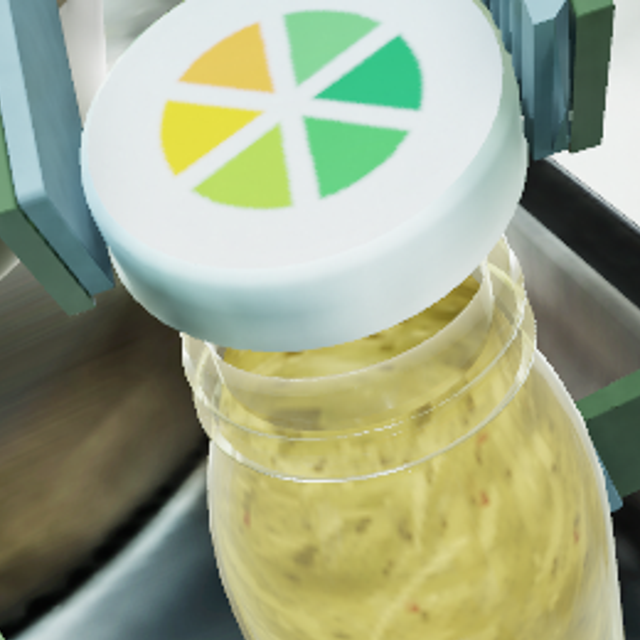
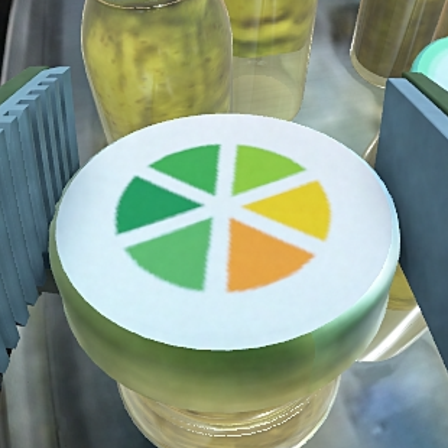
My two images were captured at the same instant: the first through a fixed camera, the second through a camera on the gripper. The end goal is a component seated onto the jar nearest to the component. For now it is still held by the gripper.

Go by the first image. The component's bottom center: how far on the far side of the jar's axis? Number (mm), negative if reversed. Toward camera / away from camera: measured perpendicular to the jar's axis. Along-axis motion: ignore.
-0.9

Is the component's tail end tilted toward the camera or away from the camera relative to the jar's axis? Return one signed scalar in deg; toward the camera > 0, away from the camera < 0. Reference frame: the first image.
16
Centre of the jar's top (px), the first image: (336, 277)
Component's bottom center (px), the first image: (307, 178)
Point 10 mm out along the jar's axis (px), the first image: (318, 214)
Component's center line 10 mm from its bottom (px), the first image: (291, 119)
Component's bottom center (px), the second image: (225, 263)
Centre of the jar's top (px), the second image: (226, 302)
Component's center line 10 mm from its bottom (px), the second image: (223, 218)
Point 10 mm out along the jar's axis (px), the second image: (225, 282)
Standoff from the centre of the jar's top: 15.7 mm
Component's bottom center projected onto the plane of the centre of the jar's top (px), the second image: (226, 297)
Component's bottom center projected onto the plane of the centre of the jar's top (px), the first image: (337, 280)
